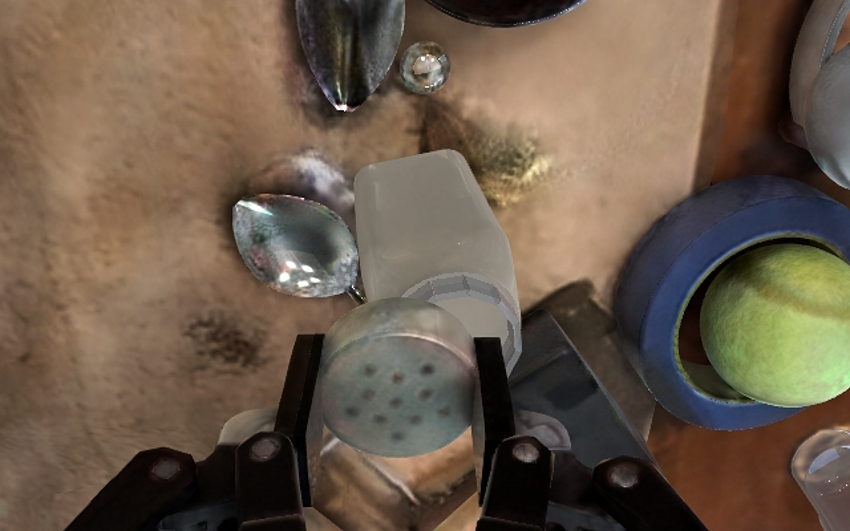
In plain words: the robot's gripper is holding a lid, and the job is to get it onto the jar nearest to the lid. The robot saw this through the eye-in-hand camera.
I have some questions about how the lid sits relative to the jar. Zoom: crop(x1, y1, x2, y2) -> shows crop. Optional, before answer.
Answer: crop(160, 71, 620, 531)
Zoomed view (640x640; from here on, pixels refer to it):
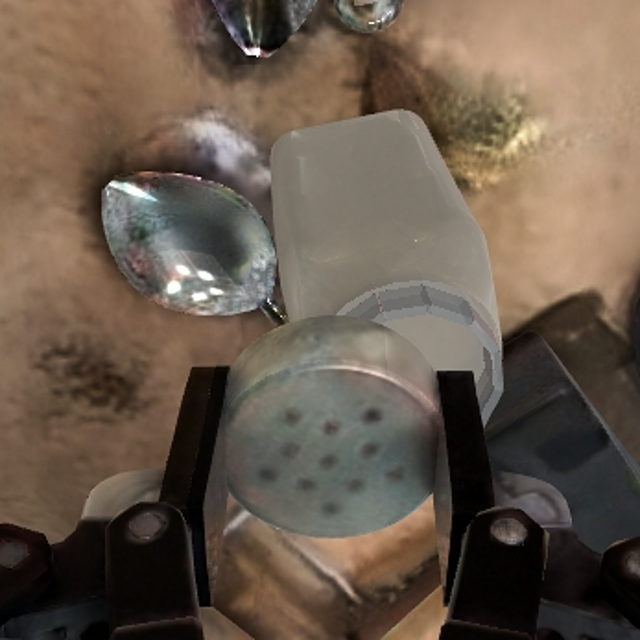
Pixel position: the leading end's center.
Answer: (331, 403)
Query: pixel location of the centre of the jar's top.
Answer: (415, 386)
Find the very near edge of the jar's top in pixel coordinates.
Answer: (398, 308)
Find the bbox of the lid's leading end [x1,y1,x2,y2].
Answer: [221, 312, 439, 486]
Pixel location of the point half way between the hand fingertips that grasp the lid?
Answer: (333, 408)
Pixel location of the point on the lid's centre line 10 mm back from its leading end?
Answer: (331, 436)
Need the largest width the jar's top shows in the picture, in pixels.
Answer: 181 px
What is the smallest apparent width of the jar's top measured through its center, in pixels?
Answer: 151 px
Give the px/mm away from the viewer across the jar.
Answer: 4.3
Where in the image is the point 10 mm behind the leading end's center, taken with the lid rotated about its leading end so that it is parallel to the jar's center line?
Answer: (336, 433)
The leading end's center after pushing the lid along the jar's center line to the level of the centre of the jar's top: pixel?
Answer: (328, 388)
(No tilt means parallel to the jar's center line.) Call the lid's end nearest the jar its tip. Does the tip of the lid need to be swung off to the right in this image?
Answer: No.
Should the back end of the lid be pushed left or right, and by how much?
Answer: Right, 6°
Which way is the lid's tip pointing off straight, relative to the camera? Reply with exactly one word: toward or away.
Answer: toward
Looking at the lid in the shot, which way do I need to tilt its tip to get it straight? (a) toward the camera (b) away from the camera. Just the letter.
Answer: b
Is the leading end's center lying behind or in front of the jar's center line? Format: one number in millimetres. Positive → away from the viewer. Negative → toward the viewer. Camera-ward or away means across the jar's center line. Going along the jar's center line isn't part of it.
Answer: -4.1
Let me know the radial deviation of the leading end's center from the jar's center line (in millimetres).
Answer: 16.8 mm
